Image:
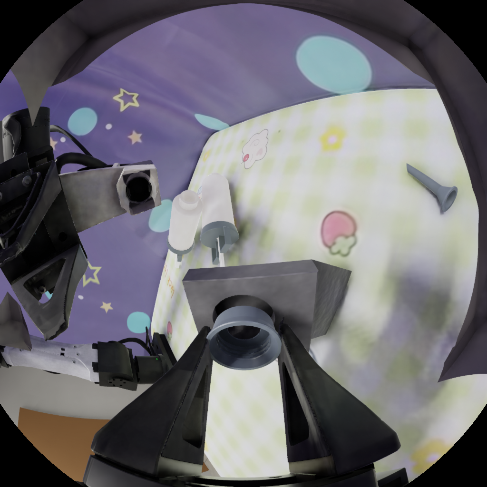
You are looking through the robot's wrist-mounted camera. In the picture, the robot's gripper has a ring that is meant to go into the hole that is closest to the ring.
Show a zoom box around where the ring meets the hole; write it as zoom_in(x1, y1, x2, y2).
zoom_in(200, 270, 310, 380)
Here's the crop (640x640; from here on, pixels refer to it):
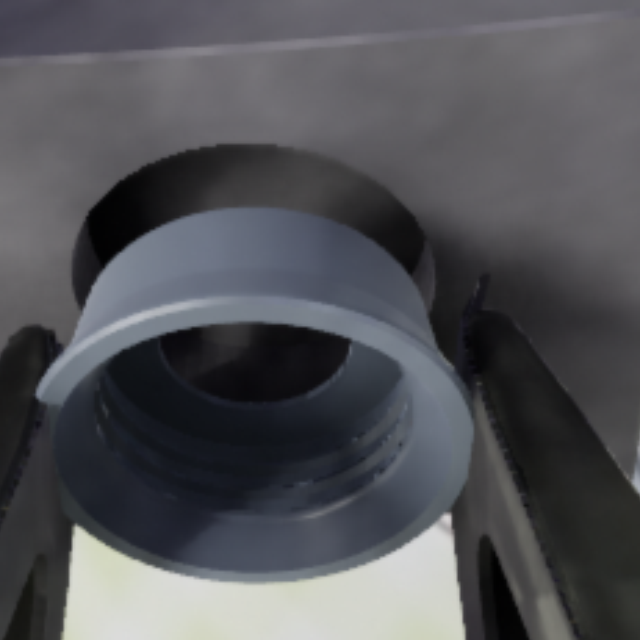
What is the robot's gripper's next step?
It's lined up and straight, so slide it straight in.
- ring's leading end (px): (255, 336)
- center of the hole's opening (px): (252, 289)
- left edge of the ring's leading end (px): (83, 325)
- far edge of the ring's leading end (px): (248, 447)
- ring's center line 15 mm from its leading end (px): (252, 460)
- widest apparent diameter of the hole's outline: 364 px
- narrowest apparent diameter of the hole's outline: 263 px
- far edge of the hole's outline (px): (245, 408)
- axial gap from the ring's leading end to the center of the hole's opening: 6.3 mm
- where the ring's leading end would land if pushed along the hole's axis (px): (257, 290)
